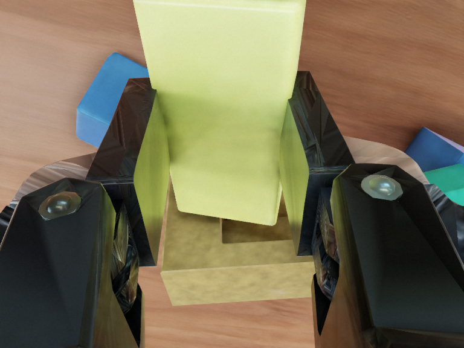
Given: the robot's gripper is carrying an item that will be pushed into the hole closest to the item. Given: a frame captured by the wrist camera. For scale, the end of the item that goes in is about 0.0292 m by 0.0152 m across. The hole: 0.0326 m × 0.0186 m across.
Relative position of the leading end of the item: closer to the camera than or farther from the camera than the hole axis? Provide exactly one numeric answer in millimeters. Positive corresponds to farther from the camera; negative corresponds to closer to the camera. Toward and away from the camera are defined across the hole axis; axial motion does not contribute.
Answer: -1
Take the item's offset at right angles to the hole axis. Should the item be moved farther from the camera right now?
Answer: Yes
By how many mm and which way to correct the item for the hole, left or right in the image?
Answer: 12 mm right
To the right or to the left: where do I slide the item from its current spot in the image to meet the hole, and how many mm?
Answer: To the right, 12 mm
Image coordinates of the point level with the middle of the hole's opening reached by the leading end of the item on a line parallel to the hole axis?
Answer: [231, 217]
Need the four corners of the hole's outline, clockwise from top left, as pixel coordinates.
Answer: [218, 196], [315, 190], [328, 237], [220, 244]
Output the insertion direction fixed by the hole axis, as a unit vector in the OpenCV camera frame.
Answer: [0.03, 0.68, 0.73]
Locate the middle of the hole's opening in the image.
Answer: [270, 215]
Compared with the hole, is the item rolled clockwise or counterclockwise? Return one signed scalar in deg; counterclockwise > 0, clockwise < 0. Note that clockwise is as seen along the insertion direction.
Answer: -15
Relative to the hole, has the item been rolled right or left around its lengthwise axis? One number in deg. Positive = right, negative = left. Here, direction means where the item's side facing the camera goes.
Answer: -15
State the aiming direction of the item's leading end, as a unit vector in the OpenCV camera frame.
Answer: [0.02, 0.70, 0.72]
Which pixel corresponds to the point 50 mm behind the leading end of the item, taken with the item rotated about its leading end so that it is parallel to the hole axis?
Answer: [222, 41]
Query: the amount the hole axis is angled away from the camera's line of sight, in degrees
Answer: 36°
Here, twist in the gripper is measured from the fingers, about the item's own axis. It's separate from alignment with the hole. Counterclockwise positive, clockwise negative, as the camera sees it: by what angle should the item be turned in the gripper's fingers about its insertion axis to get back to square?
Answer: 14°
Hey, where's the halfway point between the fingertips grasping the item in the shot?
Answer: [221, 111]
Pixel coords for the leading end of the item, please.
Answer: [231, 200]
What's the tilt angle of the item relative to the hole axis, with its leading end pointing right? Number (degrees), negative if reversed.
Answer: -1
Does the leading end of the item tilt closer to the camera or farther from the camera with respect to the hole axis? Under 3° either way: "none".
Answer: none
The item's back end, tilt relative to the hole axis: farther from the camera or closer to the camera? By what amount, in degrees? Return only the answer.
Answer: farther, 1°
